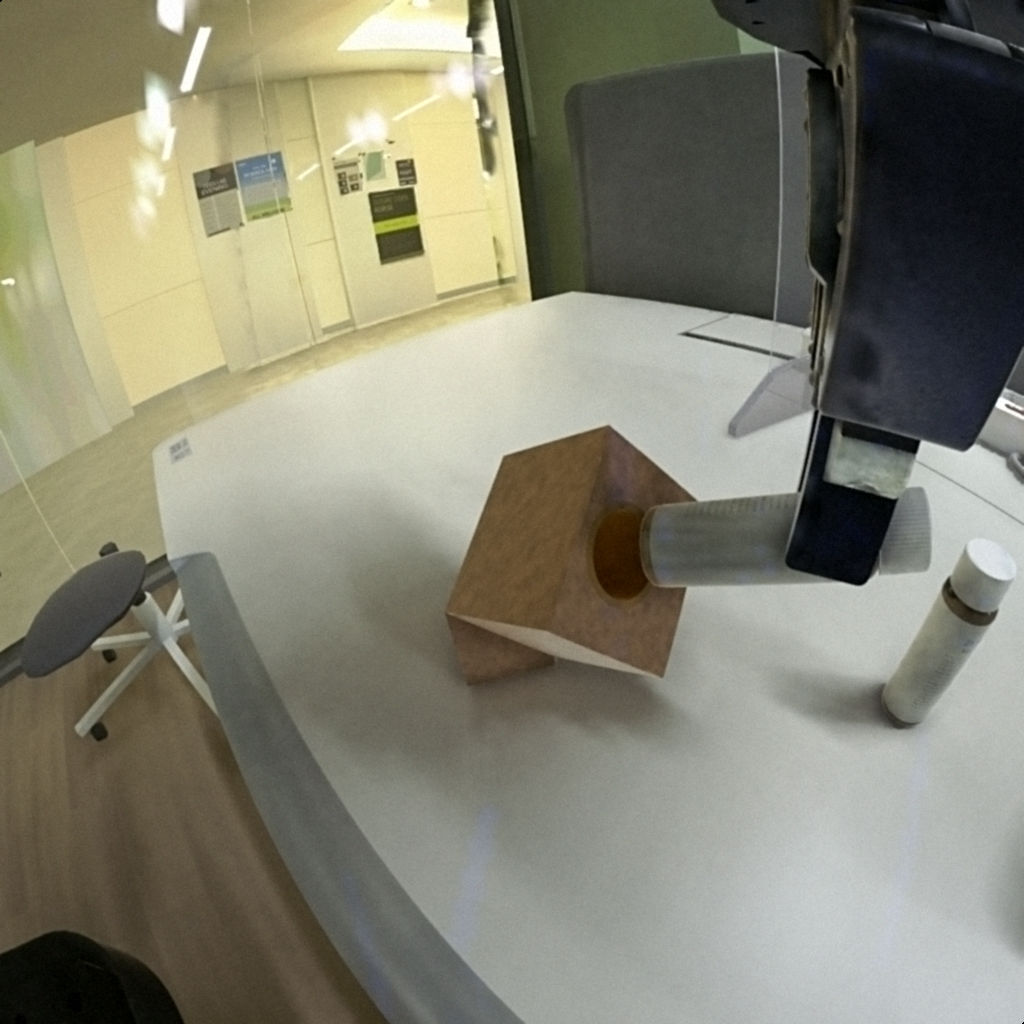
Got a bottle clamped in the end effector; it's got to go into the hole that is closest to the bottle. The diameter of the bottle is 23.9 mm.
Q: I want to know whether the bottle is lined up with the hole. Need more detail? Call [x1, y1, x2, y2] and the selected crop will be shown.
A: [500, 280, 950, 730]
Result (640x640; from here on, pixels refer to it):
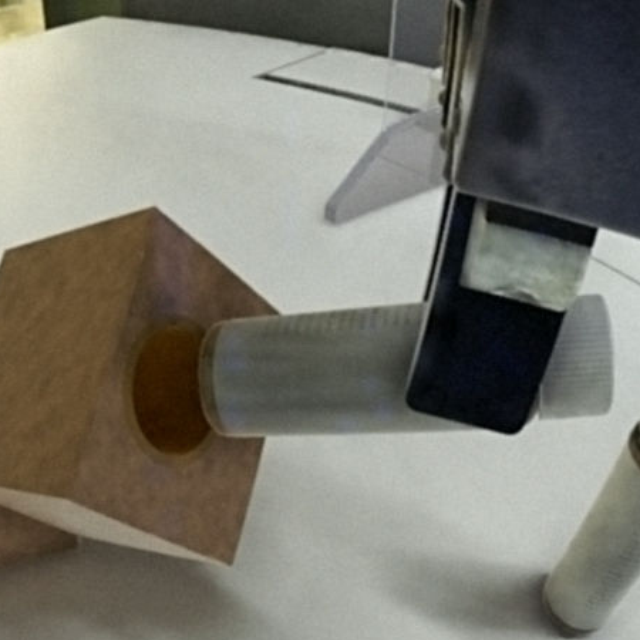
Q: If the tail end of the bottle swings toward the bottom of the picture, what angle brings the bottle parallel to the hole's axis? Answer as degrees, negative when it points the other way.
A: 1
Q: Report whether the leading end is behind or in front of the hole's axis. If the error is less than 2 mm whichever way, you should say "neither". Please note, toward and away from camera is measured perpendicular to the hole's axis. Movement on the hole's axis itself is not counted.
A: behind
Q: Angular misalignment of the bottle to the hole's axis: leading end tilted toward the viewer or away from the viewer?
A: toward
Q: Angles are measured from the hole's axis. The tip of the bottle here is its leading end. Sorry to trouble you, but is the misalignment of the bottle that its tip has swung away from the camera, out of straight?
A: No
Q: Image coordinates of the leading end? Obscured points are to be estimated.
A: (219, 378)
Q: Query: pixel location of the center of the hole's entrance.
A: (178, 391)
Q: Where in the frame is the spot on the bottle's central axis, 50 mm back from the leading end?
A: (463, 364)
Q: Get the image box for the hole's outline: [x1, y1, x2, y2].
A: [132, 326, 218, 456]
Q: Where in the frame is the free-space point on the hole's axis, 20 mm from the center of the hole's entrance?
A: (256, 389)
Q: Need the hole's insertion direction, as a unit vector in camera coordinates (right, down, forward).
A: [-0.57, 0.08, 0.81]
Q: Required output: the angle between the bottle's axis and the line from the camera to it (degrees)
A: 67°
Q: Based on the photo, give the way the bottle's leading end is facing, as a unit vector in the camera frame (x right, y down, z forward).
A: [-0.77, 0.08, 0.63]
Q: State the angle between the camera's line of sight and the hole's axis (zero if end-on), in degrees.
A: 48°
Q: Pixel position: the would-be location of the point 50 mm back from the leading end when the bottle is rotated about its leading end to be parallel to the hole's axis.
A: (448, 367)
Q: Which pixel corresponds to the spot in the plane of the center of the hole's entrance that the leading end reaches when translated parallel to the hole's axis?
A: (196, 379)
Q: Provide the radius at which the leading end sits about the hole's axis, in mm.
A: 6 mm
